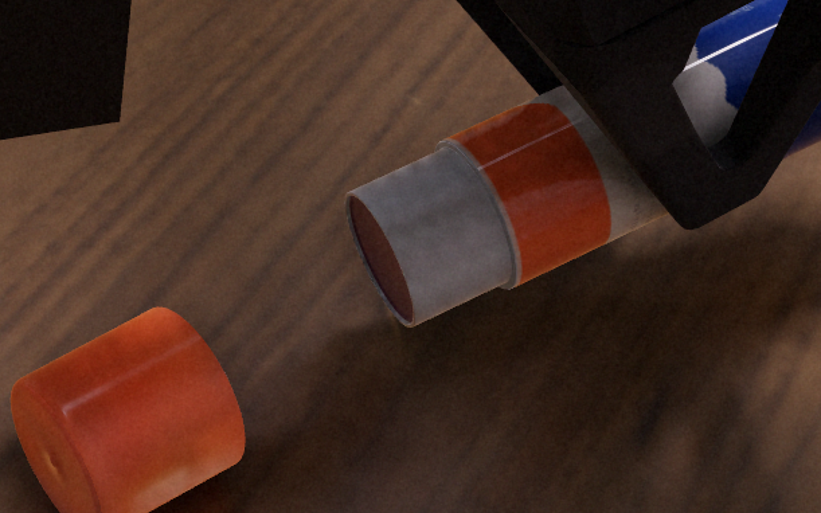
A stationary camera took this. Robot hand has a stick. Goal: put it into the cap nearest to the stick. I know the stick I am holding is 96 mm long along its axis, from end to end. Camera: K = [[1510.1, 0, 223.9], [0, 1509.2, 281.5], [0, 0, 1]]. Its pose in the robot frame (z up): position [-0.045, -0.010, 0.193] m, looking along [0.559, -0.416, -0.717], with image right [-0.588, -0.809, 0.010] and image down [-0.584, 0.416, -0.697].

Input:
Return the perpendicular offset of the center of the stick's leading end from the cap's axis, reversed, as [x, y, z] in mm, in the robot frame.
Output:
[-0.4, 0.0, -5.9]
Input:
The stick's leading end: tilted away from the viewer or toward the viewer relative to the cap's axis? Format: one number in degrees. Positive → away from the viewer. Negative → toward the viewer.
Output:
17
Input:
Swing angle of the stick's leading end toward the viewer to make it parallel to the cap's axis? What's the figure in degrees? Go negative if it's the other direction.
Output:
17
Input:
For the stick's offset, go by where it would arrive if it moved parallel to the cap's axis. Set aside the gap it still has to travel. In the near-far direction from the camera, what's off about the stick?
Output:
It's too near the camera.
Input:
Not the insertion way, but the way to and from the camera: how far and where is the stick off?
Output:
4.6 mm too close to the camera
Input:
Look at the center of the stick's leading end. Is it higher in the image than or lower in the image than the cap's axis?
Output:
higher
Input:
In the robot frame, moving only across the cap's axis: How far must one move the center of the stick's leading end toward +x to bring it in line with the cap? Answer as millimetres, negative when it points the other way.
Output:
-0.4
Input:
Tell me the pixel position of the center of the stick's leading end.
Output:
[378, 260]
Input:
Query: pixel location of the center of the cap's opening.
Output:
[193, 386]
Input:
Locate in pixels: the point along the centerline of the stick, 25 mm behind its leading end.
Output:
[513, 197]
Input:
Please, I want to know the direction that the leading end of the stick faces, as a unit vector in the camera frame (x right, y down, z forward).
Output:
[-0.90, 0.42, -0.13]
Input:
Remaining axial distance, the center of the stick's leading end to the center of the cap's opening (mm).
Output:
37.1 mm
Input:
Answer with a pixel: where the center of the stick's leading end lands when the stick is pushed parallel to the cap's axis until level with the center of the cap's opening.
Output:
[191, 359]
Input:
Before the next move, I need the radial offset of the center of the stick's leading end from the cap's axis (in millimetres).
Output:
5.9
